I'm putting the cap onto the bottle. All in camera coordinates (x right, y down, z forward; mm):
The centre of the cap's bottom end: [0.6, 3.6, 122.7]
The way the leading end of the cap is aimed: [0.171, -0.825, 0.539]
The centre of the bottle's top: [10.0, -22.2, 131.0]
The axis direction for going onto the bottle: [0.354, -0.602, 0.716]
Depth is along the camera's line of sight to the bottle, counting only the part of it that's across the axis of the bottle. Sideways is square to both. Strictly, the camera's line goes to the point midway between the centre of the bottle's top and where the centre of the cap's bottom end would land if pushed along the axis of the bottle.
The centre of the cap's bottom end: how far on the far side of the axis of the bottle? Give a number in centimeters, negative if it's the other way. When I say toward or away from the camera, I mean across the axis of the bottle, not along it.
1.35
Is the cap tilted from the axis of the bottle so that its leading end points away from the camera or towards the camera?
Towards
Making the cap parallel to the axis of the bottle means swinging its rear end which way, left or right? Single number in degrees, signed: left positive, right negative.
15.7
